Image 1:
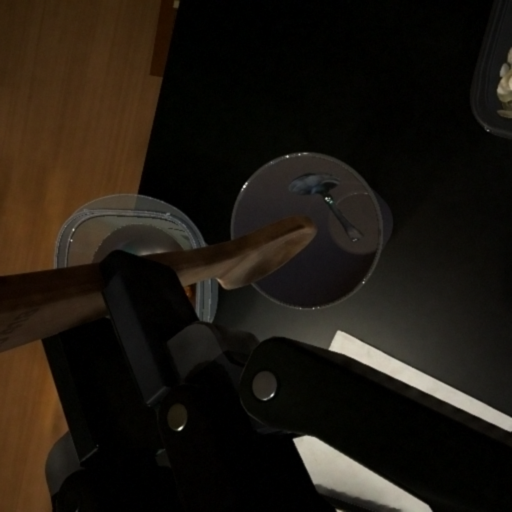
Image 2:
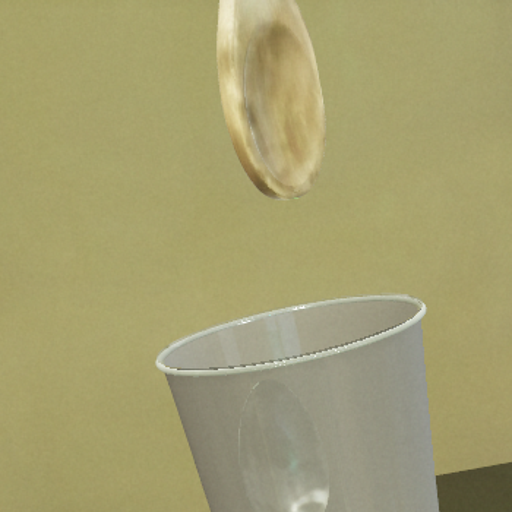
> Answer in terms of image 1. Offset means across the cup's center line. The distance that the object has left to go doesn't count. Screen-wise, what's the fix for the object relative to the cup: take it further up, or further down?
Take it further up on the screen.

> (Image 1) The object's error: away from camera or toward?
Toward the camera.

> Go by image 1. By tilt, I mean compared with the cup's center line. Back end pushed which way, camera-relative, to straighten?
Away from the camera.
